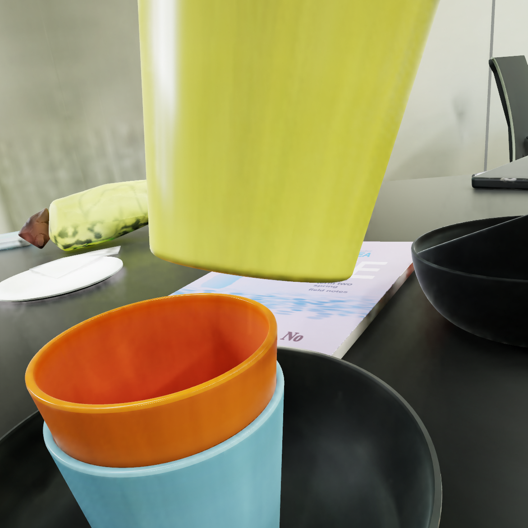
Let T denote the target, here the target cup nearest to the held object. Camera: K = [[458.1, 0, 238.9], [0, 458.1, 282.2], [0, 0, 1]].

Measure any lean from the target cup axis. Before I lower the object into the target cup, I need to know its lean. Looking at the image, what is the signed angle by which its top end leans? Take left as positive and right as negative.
-17°

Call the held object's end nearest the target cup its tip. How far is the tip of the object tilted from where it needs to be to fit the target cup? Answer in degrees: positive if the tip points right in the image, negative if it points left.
-17°

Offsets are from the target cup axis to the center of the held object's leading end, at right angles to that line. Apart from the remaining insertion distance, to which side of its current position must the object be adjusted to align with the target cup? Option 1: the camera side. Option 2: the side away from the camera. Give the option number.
2

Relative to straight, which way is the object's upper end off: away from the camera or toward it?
Its upper end is off away from the camera.

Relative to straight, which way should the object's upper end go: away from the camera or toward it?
Its upper end should go toward the camera.

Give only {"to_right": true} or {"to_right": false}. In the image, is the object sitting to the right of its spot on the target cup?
{"to_right": true}

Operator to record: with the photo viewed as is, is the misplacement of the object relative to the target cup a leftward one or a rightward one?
Rightward

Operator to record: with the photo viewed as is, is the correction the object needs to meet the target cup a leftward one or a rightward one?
Leftward
